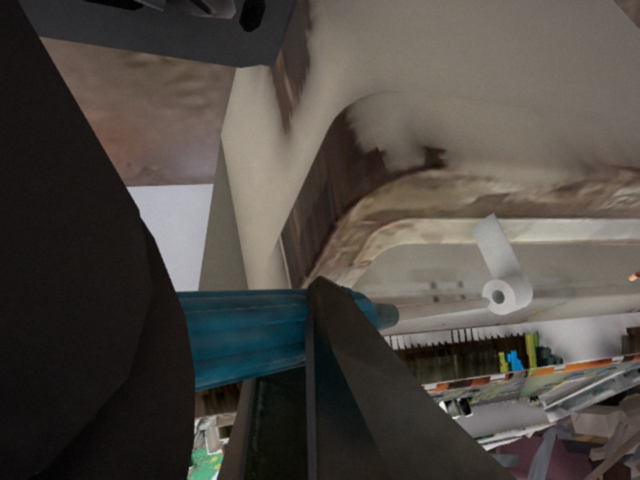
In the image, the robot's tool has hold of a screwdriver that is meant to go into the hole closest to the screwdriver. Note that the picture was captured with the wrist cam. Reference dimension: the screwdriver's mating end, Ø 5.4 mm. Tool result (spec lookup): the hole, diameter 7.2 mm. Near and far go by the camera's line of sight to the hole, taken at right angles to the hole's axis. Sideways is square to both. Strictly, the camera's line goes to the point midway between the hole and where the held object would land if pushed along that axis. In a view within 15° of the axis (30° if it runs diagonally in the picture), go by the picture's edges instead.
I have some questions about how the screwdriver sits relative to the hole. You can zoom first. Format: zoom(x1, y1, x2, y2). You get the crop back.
zoom(430, 270, 530, 370)
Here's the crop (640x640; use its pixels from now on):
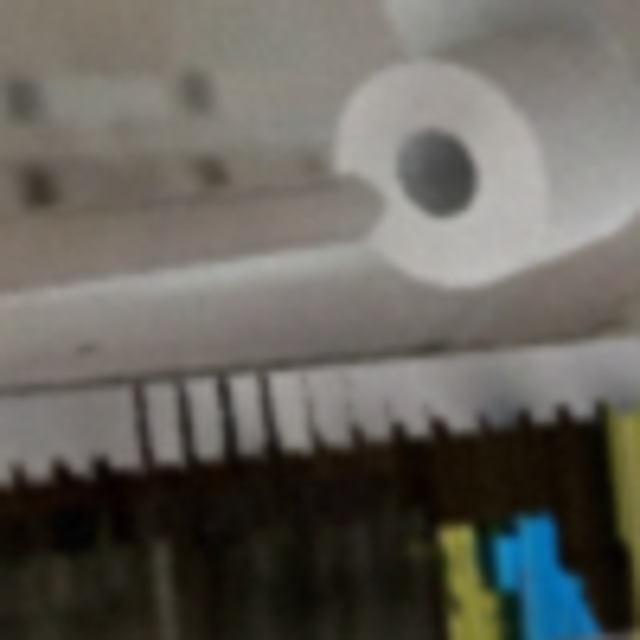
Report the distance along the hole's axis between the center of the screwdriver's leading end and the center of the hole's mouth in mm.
3.2 mm
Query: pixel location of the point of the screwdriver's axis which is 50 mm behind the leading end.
x=97, y=240
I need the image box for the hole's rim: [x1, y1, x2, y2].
[397, 128, 477, 216]
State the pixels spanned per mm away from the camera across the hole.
10.8
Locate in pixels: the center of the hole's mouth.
x=436, y=172
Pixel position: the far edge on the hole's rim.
x=400, y=185
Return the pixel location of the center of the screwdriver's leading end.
x=378, y=203
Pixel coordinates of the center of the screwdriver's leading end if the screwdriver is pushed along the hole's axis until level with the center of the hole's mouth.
x=400, y=195
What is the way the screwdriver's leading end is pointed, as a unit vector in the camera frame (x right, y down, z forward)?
[0.64, 0.05, 0.77]
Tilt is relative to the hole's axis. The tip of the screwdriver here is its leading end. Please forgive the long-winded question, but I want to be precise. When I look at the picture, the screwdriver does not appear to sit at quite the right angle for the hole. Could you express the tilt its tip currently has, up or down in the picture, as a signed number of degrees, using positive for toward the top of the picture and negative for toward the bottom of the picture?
-4.6°
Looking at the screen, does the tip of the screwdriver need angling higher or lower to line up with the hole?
Higher
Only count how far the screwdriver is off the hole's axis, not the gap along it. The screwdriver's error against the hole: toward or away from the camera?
Away
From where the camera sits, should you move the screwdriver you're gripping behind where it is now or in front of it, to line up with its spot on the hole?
In front
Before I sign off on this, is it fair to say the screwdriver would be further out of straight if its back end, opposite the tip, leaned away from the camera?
No
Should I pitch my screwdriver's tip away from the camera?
No.
